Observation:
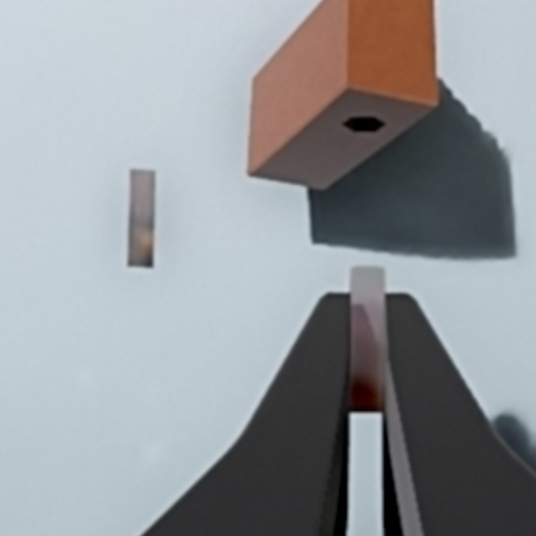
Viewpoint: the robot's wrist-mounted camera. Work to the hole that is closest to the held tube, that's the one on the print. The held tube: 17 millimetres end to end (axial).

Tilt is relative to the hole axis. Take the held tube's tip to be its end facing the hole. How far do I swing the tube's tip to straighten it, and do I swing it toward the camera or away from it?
6°, away from the camera
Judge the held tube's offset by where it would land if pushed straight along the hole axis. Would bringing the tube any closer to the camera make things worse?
Yes
